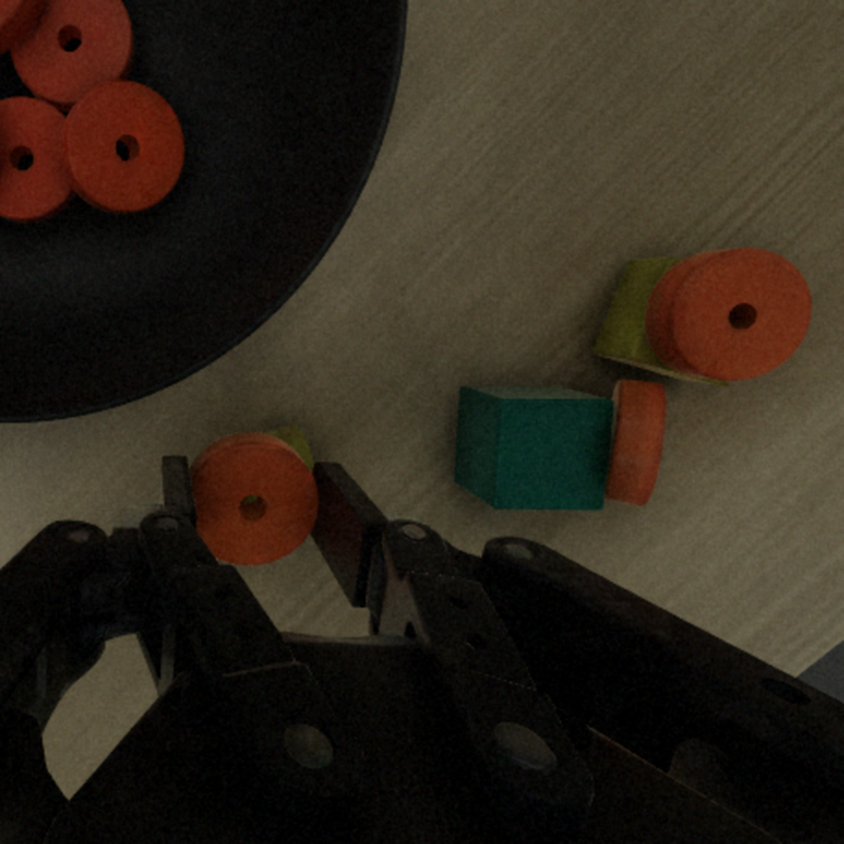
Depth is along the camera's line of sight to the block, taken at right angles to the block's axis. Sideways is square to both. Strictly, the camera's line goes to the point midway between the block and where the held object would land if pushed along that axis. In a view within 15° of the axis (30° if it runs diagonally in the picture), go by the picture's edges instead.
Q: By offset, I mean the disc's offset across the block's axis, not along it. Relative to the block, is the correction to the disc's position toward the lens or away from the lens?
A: Away from the lens
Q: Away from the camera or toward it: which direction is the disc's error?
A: Toward the camera.
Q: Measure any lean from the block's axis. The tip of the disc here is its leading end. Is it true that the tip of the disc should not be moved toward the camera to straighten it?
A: Yes
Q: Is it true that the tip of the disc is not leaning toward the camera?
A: No
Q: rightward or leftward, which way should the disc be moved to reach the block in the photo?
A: rightward
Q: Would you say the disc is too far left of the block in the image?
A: Yes
